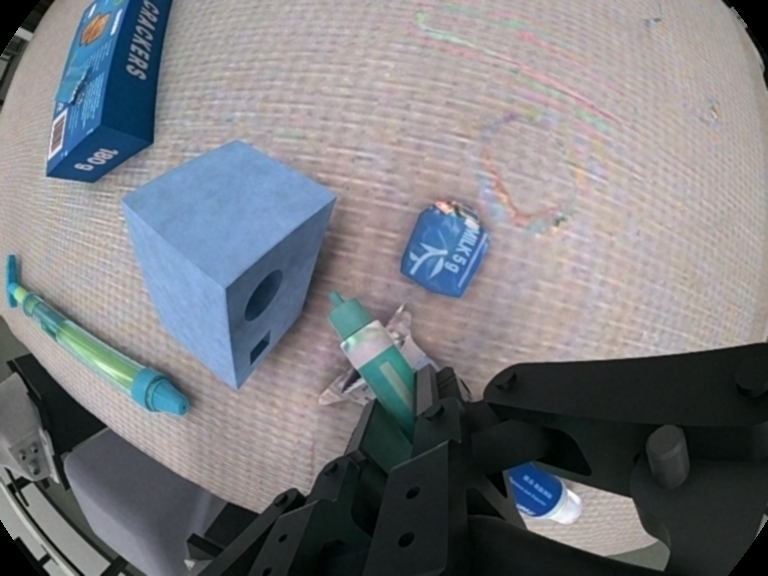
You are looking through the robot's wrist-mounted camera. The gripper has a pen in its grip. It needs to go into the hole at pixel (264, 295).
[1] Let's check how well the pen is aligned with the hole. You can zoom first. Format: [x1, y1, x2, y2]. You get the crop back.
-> [240, 140, 580, 480]
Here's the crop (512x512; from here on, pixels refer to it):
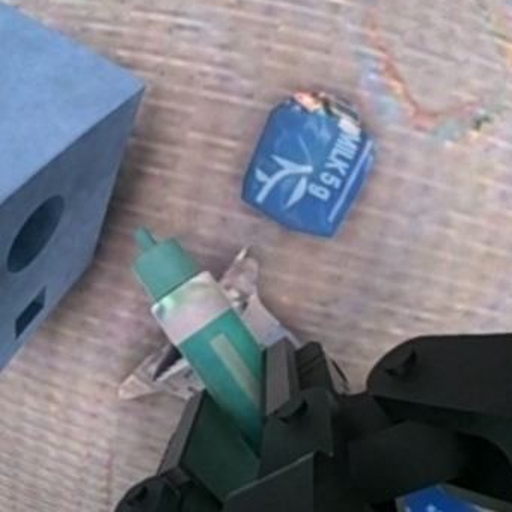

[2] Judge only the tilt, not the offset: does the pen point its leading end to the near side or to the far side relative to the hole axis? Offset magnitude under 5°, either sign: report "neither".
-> Far side

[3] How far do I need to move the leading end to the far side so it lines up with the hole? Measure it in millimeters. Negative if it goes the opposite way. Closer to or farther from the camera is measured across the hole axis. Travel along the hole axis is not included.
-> -11.1

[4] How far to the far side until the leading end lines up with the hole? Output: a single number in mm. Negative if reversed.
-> -11.1

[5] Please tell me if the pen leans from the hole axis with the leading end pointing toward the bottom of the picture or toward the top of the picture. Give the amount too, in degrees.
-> Up, 22.7°

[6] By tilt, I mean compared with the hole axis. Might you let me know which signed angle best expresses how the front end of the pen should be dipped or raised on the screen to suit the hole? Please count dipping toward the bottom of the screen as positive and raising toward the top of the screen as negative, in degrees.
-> +22.7°
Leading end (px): [137, 228]
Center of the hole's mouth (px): [36, 234]
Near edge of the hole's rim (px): [21, 228]
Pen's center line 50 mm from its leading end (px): [251, 392]
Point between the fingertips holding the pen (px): [260, 407]
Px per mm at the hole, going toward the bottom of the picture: 4.2
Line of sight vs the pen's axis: 74.4°
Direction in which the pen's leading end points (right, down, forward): [-0.57, -0.80, 0.18]
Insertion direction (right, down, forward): [-0.84, -0.54, 0.02]
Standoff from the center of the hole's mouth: 18.0 mm
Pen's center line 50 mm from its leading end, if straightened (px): [301, 332]
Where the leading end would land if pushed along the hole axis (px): [81, 191]
